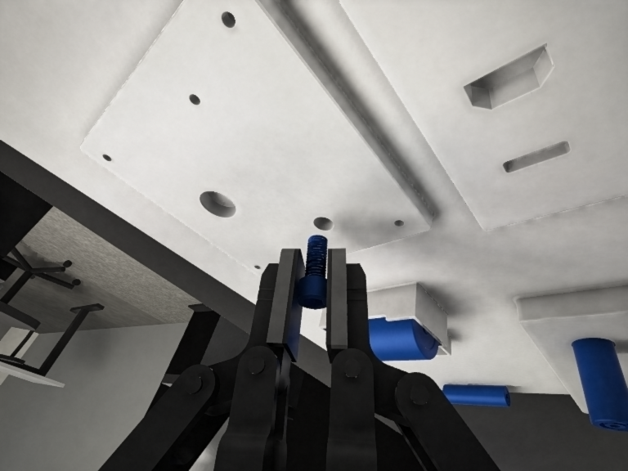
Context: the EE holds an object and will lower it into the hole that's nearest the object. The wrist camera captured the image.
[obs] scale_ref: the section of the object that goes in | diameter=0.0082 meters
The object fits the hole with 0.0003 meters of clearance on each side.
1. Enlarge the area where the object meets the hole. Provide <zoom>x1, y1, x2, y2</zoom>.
<zoom>240, 190, 370, 320</zoom>
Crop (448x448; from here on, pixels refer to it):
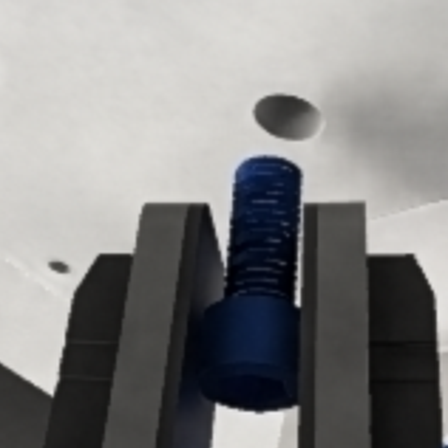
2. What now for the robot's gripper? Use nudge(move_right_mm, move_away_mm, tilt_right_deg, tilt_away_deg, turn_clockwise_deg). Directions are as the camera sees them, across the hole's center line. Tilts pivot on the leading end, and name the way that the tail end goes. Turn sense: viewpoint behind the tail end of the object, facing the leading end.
nudge(0.6, 1.7, -9, 0, 0)
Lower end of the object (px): (268, 172)
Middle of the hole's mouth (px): (288, 118)
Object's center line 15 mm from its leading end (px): (260, 279)
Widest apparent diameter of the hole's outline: 70 px
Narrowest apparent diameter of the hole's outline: 43 px
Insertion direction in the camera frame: [0.22, -0.78, 0.59]
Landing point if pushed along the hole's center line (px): (286, 109)
